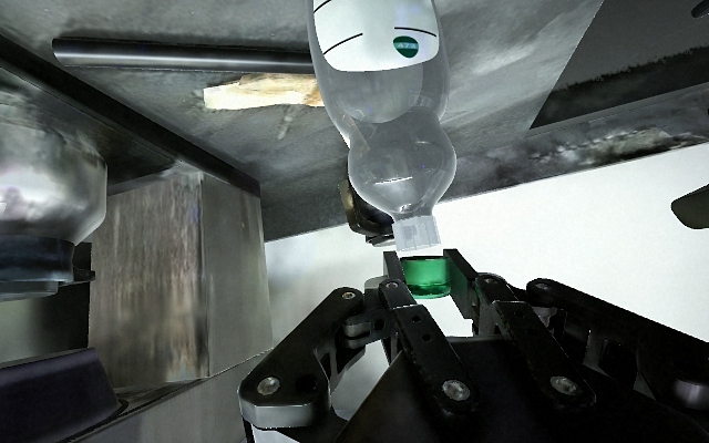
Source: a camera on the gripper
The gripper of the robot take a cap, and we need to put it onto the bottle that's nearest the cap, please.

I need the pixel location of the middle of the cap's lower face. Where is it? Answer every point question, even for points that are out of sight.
(420, 257)

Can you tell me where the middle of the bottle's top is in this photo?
(419, 248)

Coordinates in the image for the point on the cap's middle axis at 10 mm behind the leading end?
(421, 275)

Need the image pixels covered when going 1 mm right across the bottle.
1.8

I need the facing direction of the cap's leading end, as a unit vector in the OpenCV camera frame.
[-0.06, -1.00, 0.05]

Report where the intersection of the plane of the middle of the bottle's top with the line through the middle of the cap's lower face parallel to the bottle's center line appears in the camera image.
(418, 247)

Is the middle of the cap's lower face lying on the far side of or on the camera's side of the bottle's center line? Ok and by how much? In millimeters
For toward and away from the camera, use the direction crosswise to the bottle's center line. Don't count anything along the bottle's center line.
Unclear from this view: somewhere between 5 mm to the camera's side and 23 mm to the far side. A closer look or another angle would help.

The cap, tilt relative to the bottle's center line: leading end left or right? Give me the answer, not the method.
Right

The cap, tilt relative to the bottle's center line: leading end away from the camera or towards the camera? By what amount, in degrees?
8 deg towards
